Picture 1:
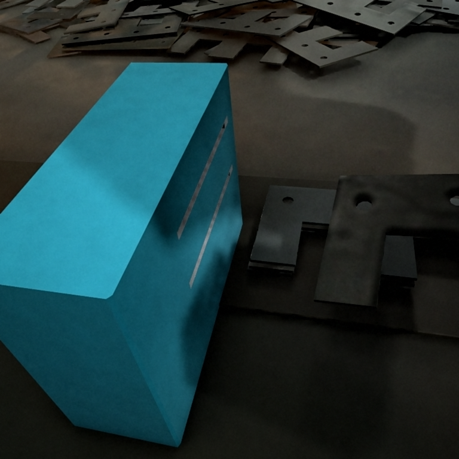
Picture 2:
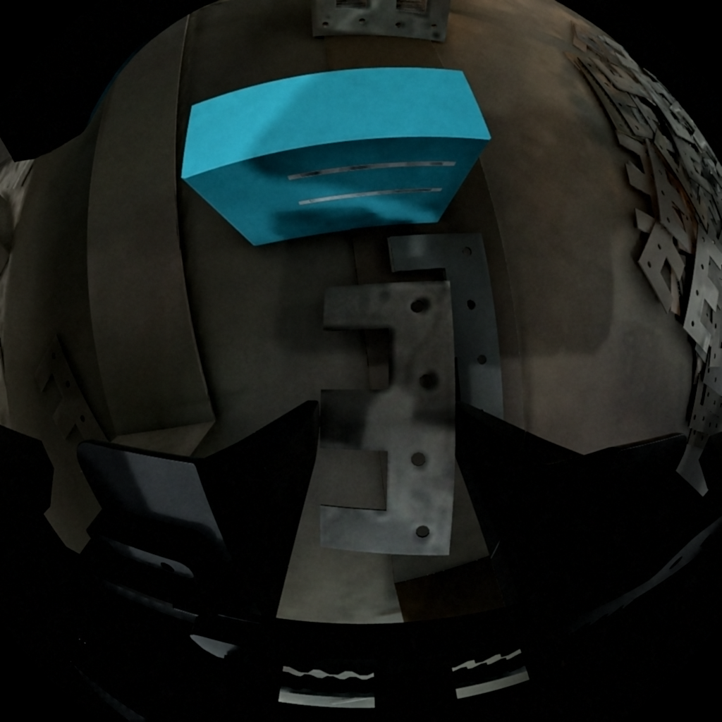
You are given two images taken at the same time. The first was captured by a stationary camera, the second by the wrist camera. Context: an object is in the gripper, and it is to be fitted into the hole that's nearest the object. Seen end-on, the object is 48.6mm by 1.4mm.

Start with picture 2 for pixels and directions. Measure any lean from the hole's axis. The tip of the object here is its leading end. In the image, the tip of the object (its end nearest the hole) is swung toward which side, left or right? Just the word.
right
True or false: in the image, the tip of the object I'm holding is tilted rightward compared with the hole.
True
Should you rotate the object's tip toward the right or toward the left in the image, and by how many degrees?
Toward the left, 6.6°
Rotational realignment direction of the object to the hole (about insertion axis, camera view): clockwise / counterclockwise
clockwise
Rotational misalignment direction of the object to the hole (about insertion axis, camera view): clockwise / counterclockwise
counterclockwise
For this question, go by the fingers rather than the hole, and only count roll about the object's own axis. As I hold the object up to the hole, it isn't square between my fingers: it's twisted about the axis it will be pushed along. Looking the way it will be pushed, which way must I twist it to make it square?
Clockwise
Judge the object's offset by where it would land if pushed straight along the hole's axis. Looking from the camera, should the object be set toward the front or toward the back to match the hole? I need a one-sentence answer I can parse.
It should be set toward the front.
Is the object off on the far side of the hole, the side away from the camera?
Yes
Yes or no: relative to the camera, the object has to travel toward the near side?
Yes
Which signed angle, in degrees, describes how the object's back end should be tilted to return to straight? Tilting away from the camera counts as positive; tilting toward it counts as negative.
+12.6°
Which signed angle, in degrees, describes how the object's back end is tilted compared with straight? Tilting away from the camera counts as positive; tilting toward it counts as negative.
-12.6°
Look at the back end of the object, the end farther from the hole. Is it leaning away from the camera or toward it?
Toward it
